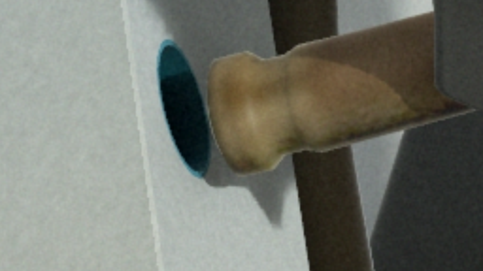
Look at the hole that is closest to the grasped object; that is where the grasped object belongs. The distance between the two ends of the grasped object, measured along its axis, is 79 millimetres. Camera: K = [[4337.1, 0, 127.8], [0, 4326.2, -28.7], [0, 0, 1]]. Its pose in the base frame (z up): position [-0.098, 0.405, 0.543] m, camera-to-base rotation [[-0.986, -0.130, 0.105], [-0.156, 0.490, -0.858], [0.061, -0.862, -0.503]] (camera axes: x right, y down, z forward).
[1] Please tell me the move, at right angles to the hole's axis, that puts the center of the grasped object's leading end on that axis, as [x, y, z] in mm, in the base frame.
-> [1.3, -0.1, 2.6]

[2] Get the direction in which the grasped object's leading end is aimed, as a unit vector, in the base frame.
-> [0.90, -0.01, -0.43]

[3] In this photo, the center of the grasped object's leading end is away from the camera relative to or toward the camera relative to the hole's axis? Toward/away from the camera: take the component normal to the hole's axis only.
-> away

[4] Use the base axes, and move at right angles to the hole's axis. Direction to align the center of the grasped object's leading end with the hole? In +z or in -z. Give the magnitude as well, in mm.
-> +z, 2.6 mm

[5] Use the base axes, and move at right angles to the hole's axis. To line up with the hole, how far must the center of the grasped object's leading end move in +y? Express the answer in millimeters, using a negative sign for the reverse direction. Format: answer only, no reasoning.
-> -0.1

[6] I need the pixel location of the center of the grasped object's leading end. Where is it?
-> (221, 119)

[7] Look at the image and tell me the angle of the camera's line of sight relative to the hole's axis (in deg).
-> 71.7°

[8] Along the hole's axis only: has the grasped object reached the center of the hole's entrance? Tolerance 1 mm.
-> no

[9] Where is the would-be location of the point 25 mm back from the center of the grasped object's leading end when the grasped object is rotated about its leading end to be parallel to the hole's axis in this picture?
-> (407, 67)

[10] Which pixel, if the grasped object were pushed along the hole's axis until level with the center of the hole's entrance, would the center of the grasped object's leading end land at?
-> (192, 127)

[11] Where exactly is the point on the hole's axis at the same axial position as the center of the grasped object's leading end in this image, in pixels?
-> (212, 100)
